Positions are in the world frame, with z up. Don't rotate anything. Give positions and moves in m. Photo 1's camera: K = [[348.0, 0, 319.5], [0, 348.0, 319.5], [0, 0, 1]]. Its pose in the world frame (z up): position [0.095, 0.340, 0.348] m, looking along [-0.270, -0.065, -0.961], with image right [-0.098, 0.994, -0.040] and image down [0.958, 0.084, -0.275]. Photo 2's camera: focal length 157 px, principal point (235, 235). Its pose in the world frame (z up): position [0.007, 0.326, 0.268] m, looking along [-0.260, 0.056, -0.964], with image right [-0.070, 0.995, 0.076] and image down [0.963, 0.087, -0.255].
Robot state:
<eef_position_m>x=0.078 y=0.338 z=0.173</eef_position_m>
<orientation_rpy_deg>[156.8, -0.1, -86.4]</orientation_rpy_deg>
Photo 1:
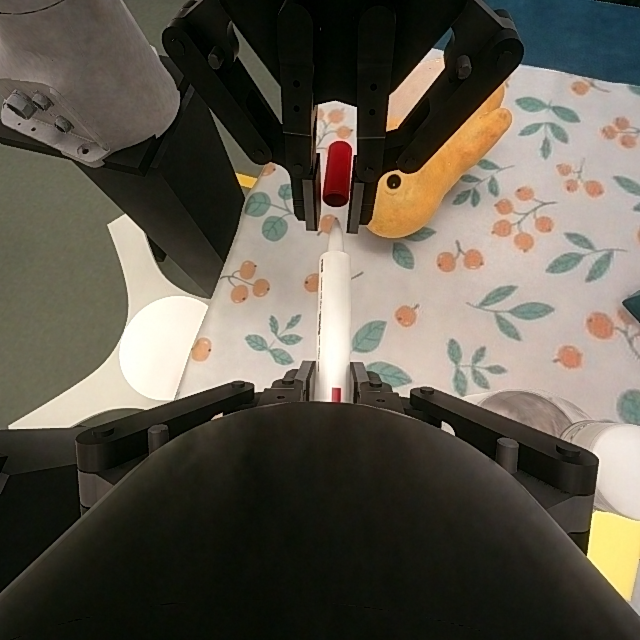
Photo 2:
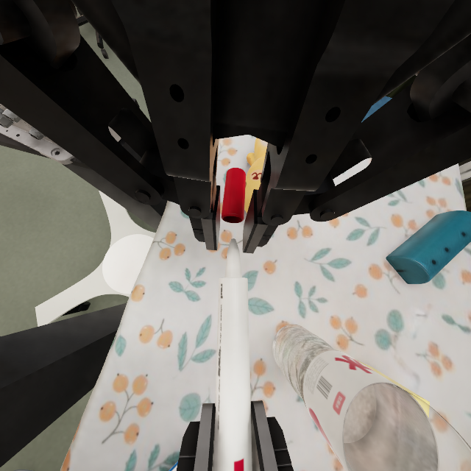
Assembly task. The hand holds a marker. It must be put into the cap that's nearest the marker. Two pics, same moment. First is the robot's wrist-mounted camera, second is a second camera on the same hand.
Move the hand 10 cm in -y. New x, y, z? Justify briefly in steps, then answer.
Now at x=0.078 y=0.338 z=0.173
Move by x=0.000 y=-0.100 z=0.000
x: 0.078 + 0.000 = 0.078
y: 0.338 - 0.100 = 0.238
z: 0.173 + 0.000 = 0.173
Answer: x=0.078 y=0.238 z=0.173
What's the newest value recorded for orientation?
[156.8, -0.1, -86.4]
